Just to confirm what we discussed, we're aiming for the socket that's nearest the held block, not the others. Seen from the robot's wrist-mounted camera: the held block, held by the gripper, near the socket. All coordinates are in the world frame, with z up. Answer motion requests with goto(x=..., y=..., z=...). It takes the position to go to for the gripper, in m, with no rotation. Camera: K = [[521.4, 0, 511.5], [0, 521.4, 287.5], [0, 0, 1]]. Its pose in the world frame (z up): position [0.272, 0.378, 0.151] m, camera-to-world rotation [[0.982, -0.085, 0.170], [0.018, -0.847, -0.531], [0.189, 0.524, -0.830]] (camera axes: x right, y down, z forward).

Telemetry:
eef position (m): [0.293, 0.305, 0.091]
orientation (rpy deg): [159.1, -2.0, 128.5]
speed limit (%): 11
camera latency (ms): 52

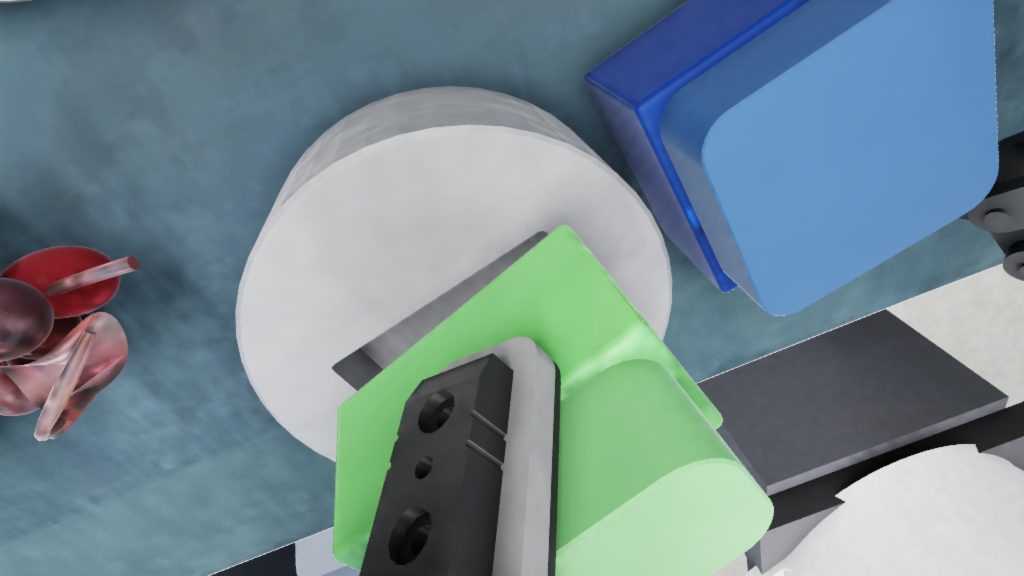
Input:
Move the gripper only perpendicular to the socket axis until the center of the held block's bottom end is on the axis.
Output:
goto(x=0.290, y=0.295, z=0.091)
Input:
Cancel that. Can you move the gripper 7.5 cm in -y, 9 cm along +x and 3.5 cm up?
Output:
goto(x=0.383, y=0.230, z=0.126)
